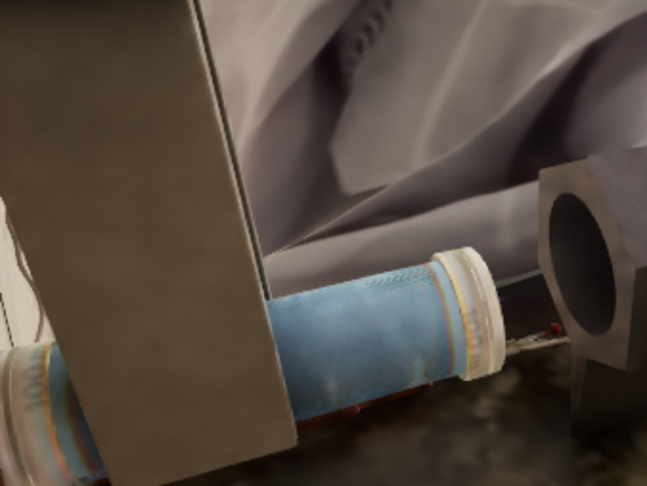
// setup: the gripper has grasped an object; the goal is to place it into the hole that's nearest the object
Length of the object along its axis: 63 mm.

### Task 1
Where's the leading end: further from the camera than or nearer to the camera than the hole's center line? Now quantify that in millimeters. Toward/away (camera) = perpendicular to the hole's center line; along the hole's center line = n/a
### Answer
further, 14.1 mm
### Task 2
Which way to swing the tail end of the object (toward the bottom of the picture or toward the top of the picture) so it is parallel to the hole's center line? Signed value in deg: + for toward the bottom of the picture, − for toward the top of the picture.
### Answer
0
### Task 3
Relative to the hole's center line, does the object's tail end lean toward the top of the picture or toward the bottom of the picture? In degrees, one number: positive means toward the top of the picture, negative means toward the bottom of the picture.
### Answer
0
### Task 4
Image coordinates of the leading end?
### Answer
(484, 308)
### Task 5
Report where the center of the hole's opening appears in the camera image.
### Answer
(579, 264)
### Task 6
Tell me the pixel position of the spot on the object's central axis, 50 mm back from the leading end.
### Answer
(117, 403)
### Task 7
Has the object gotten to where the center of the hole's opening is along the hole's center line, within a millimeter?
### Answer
no
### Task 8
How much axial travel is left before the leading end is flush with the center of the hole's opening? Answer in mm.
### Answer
11.8 mm
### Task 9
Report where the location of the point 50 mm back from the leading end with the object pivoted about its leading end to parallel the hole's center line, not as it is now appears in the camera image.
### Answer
(117, 404)
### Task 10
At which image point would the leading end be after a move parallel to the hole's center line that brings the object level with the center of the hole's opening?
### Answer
(552, 291)
